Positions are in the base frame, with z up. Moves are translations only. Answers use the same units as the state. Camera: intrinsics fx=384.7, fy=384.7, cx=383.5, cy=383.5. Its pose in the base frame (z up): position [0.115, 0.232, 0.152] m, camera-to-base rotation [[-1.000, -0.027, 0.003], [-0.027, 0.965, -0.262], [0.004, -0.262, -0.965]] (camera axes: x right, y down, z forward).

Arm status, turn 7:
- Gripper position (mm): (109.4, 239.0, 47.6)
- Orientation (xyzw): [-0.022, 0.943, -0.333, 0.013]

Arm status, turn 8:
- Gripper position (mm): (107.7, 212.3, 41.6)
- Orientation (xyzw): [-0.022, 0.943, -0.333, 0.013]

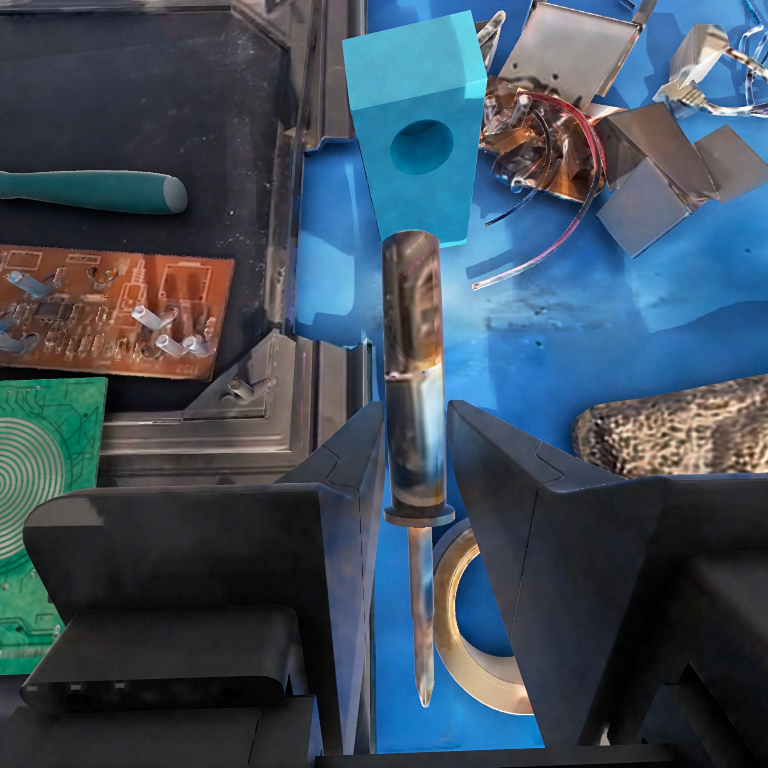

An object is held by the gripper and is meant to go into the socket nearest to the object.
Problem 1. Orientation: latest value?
[-0.022, 0.943, -0.333, 0.013]
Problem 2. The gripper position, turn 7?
(109.4, 239.0, 47.6)
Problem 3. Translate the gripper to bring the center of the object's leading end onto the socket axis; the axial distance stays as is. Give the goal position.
(100.6, 211.3, 45.0)
